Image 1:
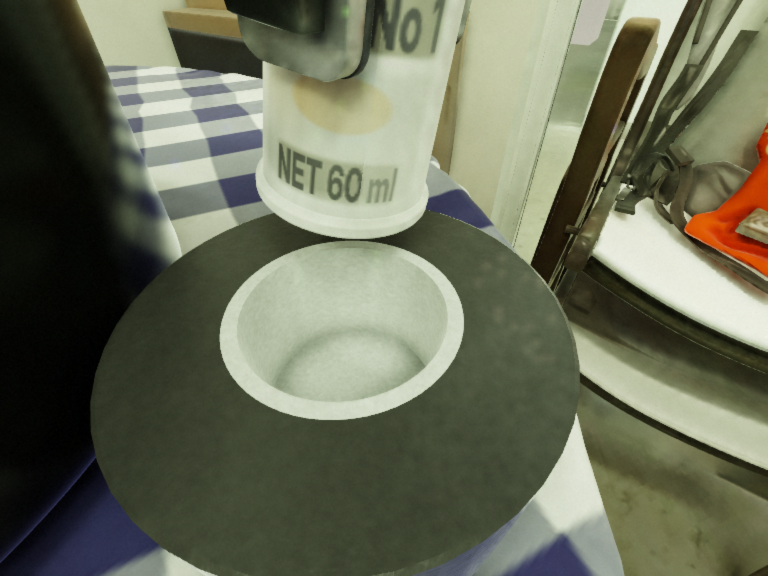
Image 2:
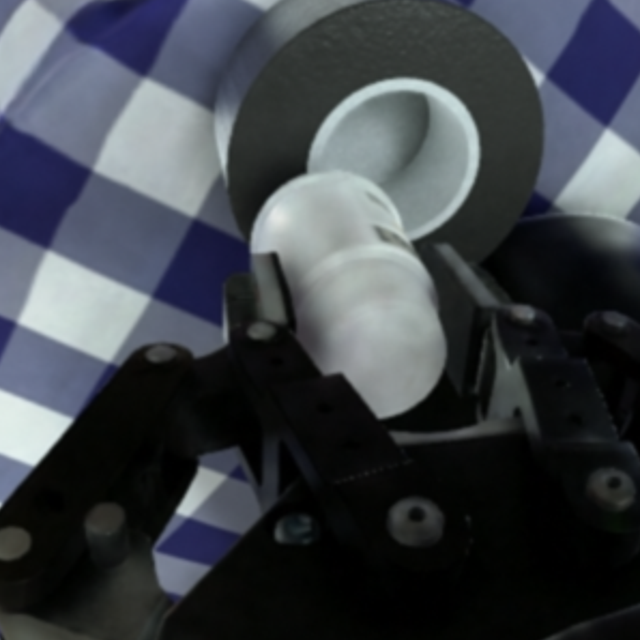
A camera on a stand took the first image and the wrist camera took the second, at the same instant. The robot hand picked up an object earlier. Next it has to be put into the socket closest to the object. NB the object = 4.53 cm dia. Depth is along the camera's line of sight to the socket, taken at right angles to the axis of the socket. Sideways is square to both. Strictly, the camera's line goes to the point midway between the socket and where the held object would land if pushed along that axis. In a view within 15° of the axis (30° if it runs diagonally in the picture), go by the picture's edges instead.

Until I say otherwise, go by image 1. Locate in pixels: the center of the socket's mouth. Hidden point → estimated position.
[344, 309]

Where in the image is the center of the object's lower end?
[344, 188]

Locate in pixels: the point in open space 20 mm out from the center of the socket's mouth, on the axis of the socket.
[336, 240]

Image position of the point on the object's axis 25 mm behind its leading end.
[355, 89]

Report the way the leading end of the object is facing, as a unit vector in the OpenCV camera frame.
[-0.17, 0.70, 0.70]

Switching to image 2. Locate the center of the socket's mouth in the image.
[396, 166]

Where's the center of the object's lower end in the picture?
[326, 244]

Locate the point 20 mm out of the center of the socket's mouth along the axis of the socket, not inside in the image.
[417, 195]

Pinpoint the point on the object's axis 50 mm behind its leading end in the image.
[363, 321]

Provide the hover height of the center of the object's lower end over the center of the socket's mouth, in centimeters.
1.62 cm

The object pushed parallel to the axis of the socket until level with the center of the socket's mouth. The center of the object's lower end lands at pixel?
[315, 217]

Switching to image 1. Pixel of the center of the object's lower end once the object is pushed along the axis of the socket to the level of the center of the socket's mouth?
[348, 237]

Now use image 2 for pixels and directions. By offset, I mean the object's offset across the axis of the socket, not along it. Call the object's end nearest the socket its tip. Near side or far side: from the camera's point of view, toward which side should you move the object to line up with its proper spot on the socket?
Near side

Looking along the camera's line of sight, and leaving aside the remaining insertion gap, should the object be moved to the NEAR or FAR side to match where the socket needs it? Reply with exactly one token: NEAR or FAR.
NEAR

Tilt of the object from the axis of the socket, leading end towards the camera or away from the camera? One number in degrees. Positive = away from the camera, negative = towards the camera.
10

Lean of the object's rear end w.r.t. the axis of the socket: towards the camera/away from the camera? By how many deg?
Towards, 10 degrees

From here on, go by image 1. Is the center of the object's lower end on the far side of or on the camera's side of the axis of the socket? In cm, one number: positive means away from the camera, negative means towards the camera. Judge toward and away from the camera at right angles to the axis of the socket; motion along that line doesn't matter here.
2.99

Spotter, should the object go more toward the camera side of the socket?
Yes
